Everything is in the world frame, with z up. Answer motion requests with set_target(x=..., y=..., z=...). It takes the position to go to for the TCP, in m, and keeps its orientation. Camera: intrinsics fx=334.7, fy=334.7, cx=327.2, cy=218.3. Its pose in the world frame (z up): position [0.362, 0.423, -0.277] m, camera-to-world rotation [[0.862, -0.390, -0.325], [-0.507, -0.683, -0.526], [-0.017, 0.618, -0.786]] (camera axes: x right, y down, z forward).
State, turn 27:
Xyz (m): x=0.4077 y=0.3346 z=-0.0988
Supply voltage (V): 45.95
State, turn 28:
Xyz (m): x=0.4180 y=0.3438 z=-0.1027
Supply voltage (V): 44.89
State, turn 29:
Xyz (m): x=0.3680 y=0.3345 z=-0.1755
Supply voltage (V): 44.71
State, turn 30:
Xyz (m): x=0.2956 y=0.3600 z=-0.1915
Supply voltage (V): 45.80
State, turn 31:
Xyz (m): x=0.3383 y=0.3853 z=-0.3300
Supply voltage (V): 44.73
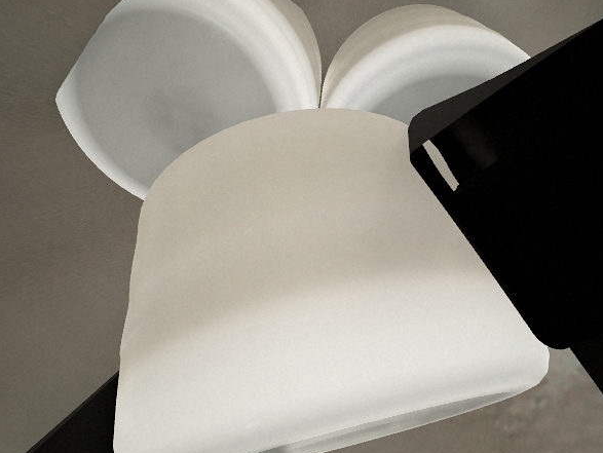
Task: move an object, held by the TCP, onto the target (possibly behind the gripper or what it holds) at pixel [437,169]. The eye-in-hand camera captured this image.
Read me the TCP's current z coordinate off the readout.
-0.3300 m

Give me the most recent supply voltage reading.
44.73 V

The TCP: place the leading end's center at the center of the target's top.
set_target(x=0.3639, y=0.3742, z=-0.3488)

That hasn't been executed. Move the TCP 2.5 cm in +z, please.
set_target(x=0.3383, y=0.3853, z=-0.3050)

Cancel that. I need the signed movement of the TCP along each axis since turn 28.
x=-0.0797 y=0.0415 z=-0.2273
